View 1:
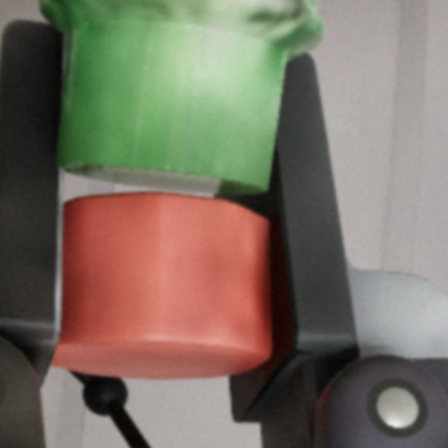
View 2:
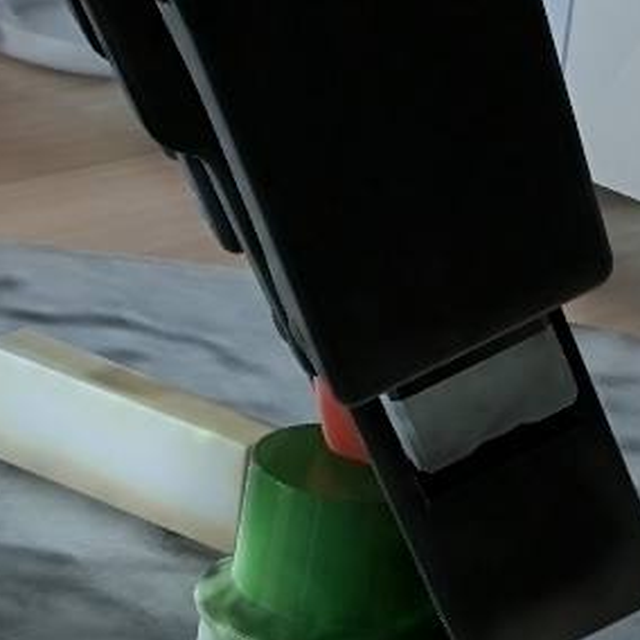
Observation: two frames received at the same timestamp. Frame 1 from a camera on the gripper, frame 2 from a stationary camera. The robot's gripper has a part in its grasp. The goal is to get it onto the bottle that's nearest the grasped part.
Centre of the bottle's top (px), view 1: (161, 181)
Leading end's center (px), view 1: (154, 226)
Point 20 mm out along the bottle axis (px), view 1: (136, 388)
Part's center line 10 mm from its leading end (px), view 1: (151, 320)
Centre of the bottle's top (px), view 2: (354, 461)
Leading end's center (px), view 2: (440, 419)
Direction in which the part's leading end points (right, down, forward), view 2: [0.14, 0.91, 0.39]
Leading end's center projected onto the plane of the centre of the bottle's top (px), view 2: (435, 455)
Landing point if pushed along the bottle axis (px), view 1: (158, 188)
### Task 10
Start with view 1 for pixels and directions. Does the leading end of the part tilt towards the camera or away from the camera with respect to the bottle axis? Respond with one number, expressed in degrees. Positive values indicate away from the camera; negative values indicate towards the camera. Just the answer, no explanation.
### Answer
14.0
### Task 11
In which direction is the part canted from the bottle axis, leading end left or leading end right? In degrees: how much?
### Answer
4.9° left
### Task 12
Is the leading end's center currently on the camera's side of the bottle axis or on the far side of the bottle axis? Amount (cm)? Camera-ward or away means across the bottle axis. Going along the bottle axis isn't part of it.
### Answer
0.88 cm to the far side
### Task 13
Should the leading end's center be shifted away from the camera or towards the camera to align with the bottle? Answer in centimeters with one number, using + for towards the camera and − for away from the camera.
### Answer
0.88
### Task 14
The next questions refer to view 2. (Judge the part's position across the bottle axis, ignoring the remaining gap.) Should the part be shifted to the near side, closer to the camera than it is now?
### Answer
Yes
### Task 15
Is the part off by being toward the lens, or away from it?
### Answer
Away from the lens, 3.9 mm.
